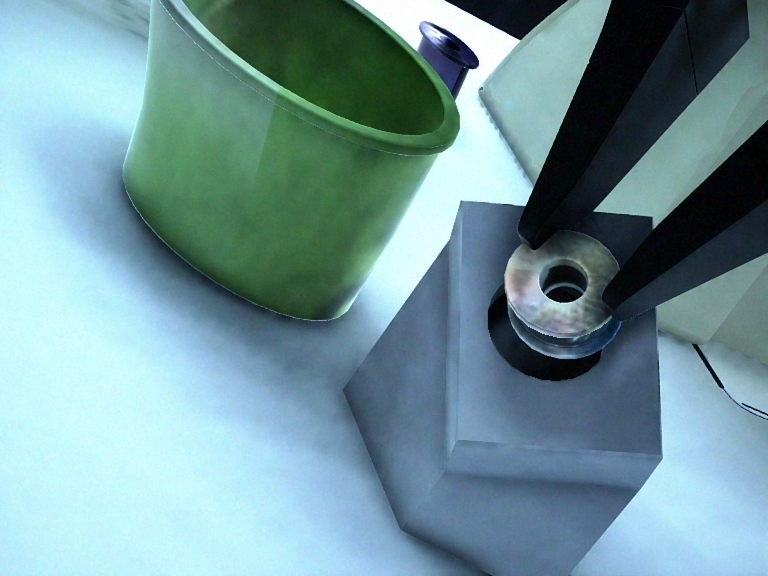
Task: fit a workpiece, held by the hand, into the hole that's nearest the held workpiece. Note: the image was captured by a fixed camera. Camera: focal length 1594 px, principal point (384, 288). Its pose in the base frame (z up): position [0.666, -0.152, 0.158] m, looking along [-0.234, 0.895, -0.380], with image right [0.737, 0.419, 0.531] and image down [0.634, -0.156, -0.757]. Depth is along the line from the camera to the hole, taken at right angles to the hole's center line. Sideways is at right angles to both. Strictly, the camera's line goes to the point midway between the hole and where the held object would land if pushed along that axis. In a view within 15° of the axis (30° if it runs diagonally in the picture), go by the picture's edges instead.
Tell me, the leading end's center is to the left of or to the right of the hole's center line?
Right
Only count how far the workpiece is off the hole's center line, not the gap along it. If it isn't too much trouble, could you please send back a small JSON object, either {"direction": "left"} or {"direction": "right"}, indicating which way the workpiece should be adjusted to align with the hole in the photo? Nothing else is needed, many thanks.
{"direction": "left"}
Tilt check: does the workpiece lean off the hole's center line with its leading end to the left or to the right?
Right
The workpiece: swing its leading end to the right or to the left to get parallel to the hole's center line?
Left
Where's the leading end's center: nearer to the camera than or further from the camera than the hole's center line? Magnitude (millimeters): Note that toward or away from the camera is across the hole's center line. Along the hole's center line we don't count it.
Further, 2 mm
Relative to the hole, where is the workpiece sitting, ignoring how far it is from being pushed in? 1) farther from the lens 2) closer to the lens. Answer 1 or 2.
1
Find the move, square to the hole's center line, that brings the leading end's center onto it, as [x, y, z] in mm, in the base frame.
[-0.8, -2.0, -1.9]
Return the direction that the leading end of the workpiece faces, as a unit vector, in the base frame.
[0.11, 0.75, -0.66]
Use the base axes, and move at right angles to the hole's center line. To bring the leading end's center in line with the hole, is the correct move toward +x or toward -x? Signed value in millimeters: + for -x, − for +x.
1
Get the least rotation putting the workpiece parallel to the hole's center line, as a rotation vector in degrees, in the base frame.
[-5, 5, 4]
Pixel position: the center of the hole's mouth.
(548, 324)
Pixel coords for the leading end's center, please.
(564, 307)
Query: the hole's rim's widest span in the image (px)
125 px
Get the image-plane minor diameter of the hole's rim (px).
108 px
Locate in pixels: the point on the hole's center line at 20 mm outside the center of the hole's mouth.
(568, 278)
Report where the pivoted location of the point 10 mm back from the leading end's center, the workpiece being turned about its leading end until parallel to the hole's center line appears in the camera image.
(575, 284)
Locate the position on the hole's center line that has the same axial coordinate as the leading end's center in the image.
(553, 313)
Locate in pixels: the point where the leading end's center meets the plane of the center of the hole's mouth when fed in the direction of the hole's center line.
(560, 317)
